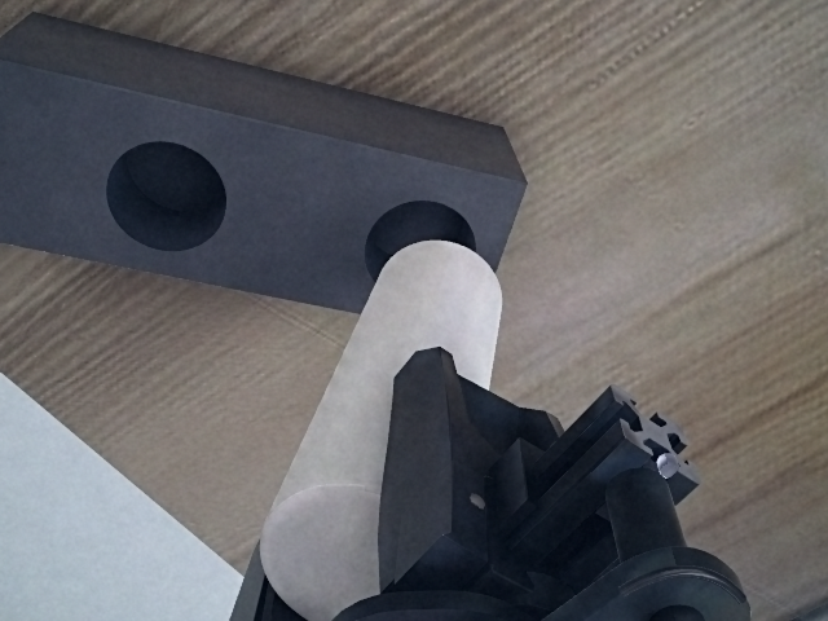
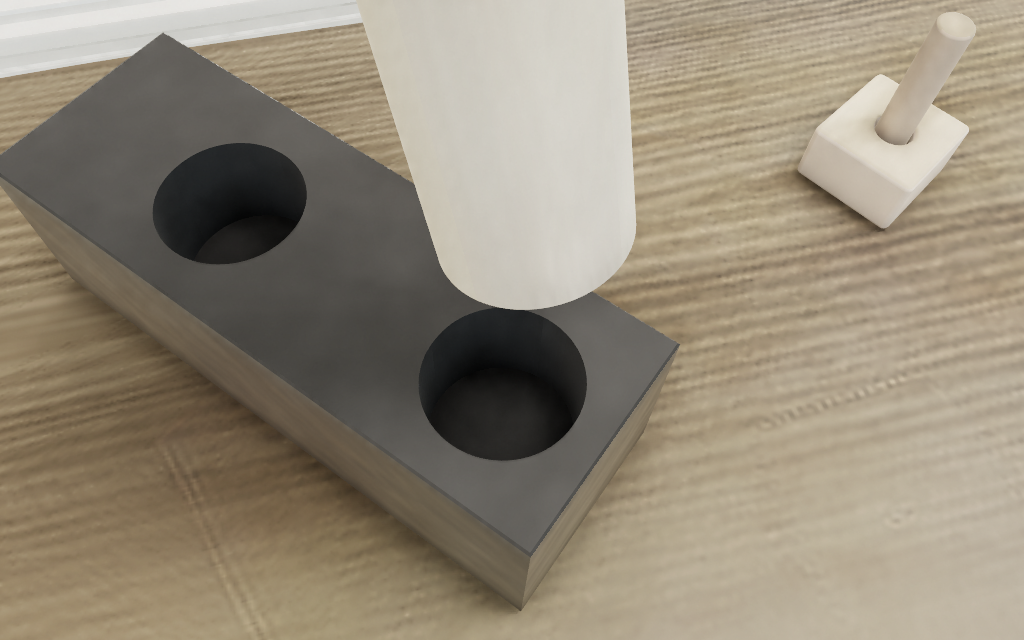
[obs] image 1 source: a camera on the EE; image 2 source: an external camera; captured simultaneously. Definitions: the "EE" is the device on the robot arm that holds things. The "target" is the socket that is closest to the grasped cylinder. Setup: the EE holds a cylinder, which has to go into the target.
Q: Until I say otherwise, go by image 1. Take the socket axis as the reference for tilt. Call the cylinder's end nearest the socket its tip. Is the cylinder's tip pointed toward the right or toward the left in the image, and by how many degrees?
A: Toward the right, 12.1°

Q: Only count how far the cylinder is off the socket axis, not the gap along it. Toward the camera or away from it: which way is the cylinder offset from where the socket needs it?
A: Toward

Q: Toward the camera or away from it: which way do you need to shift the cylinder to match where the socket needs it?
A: Away

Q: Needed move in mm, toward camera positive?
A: -6.9 mm

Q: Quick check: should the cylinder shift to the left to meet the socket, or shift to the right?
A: It should shift to the left.

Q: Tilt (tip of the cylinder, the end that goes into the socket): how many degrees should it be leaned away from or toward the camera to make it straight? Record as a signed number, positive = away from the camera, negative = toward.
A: -5.6°

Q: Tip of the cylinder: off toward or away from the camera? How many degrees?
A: Away, 5.6°
